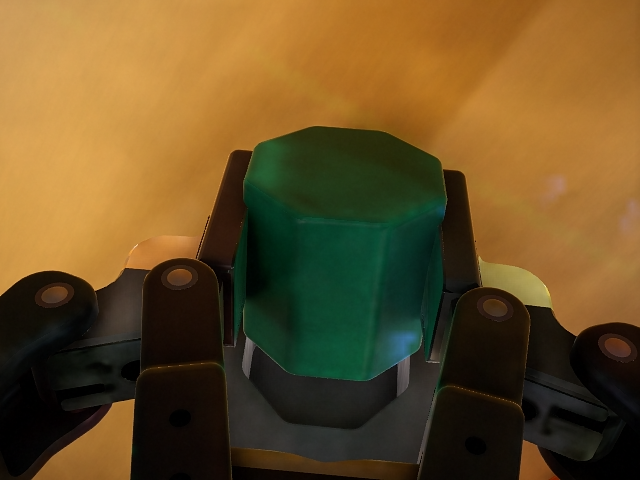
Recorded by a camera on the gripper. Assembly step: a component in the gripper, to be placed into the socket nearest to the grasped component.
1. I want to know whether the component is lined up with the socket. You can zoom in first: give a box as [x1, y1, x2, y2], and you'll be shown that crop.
[150, 90, 540, 480]
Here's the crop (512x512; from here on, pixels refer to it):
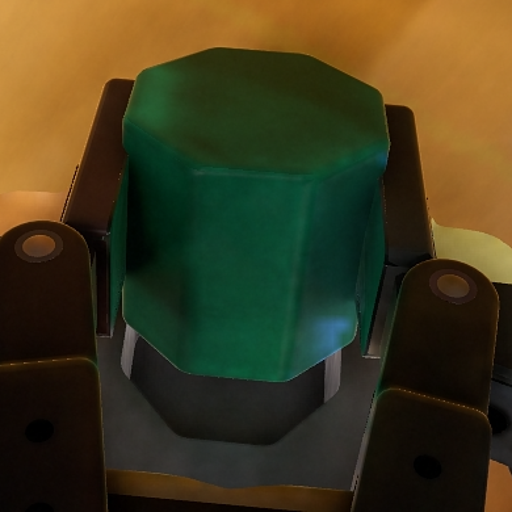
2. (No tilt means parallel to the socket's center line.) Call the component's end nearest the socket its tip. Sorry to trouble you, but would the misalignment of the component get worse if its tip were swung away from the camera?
No
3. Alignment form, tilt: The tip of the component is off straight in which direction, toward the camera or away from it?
The tip is off straight by 23° toward the camera.
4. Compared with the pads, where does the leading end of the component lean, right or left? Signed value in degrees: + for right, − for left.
1
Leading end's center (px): (240, 301)
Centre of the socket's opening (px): (233, 337)
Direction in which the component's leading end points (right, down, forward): [-0.06, 0.83, 0.56]
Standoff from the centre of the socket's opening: 14.0 mm
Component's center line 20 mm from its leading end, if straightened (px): (248, 240)
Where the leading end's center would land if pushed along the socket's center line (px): (235, 336)
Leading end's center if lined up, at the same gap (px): (238, 301)
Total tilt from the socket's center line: 23 degrees
